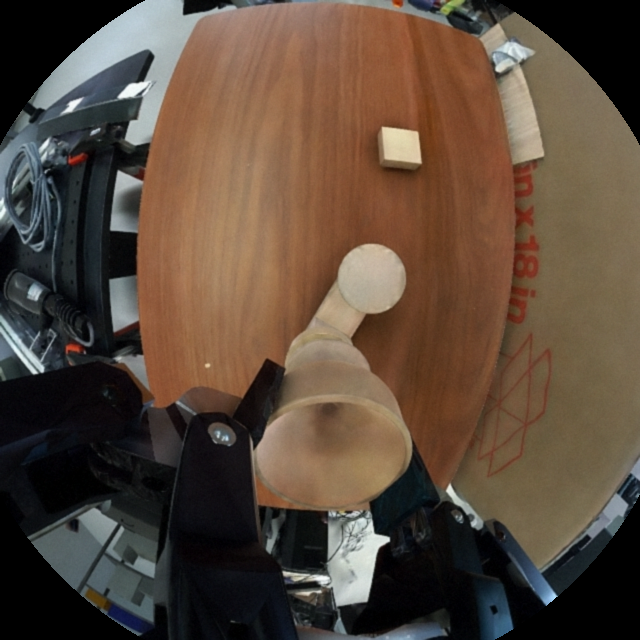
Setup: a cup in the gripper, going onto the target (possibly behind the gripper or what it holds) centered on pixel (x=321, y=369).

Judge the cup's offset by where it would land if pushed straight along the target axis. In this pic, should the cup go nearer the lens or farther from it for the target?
Farther
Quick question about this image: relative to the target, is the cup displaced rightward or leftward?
It's displaced rightward.
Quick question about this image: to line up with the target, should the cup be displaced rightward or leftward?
It should be displaced leftward.
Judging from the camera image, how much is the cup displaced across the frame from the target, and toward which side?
2.7 mm toward the right
